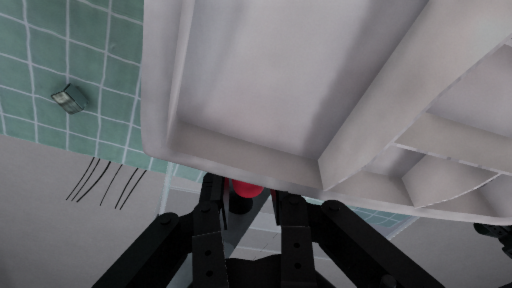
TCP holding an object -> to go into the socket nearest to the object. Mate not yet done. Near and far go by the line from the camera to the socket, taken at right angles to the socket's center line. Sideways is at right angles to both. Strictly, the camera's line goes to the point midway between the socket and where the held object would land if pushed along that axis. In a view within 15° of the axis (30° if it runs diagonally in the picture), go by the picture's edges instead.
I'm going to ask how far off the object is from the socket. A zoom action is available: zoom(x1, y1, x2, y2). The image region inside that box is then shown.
zoom(200, 150, 300, 250)
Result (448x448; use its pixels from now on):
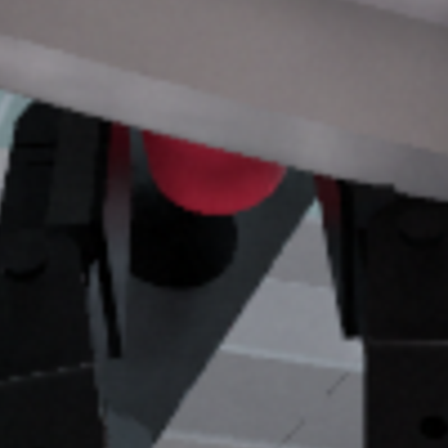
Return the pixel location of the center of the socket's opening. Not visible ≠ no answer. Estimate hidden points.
(167, 223)
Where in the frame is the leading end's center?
(218, 163)
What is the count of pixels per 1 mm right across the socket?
6.2
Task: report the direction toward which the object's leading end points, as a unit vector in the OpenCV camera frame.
[0.01, 0.70, 0.72]
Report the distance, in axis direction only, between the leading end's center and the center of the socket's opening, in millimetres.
19.1
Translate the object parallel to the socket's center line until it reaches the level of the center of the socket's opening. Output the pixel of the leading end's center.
(180, 233)
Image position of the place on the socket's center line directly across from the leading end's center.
(204, 152)
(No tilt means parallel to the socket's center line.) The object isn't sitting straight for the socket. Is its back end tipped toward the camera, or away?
Toward
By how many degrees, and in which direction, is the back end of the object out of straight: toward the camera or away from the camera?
10.4°, toward the camera
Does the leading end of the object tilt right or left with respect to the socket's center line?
Right
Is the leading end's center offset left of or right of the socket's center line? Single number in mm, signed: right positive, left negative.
2.7
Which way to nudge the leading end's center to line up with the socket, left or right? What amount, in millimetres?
2.7 mm left
